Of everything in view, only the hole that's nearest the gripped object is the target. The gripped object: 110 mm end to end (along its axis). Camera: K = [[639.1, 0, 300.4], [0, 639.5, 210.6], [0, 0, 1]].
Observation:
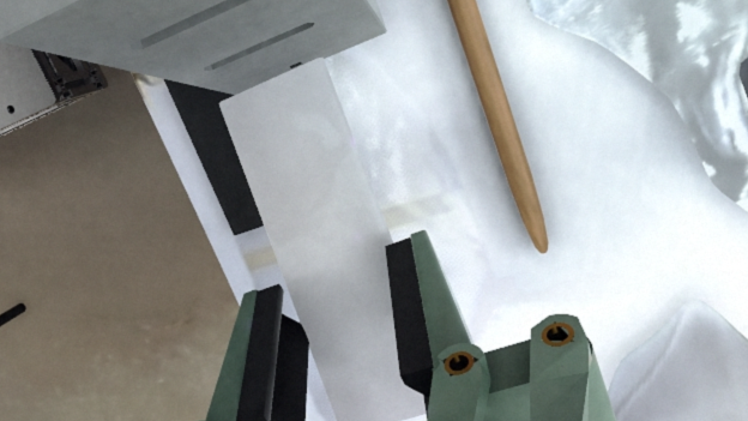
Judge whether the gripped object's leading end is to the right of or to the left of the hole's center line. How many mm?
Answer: left, 0.1 mm
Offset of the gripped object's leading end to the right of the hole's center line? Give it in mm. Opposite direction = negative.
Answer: -0.1
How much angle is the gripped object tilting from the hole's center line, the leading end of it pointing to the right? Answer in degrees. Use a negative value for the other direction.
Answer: -1
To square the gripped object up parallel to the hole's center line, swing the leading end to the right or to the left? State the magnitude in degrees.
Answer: right, 1°
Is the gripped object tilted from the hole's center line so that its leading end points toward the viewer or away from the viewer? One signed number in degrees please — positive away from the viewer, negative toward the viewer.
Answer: 3
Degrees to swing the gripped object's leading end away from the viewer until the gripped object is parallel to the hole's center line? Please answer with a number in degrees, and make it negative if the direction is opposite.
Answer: -3
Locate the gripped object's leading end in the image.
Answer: (269, 80)
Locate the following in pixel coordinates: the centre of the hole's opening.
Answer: (257, 47)
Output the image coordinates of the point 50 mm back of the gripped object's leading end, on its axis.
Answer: (326, 233)
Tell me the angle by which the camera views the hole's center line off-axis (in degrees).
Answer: 76°
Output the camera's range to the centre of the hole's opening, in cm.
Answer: 20.4 cm
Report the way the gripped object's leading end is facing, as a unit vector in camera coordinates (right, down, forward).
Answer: [-0.35, -0.94, 0.04]
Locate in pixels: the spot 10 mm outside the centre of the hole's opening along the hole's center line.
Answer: (268, 77)
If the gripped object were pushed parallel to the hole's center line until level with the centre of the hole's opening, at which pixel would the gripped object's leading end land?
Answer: (257, 46)
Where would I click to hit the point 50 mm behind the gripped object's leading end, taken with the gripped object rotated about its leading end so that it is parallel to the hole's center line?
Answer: (324, 234)
